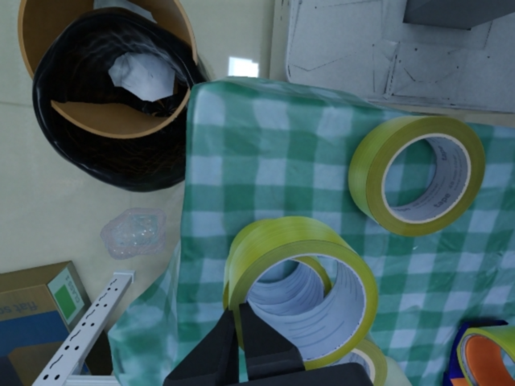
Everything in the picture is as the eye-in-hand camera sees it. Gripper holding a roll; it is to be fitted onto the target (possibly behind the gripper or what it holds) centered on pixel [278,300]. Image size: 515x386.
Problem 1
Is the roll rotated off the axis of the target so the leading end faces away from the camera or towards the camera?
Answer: Away

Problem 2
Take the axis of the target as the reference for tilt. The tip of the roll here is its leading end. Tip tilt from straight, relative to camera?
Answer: 2.7° away from the camera.

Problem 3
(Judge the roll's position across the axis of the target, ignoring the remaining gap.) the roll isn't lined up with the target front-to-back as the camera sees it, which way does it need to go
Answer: back, away from the camera

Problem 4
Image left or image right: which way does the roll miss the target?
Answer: Image right

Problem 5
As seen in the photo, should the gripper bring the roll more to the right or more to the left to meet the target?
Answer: It should bring it more to the left.
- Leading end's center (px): (290, 273)
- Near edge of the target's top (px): (264, 253)
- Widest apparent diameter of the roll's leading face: 122 px
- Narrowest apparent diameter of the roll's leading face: 106 px
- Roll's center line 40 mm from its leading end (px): (305, 309)
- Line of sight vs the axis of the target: 41.2°
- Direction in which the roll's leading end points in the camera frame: [-0.10, -0.25, 0.96]
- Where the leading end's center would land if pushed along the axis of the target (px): (288, 267)
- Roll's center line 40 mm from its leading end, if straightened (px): (304, 312)
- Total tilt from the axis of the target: 3.0°
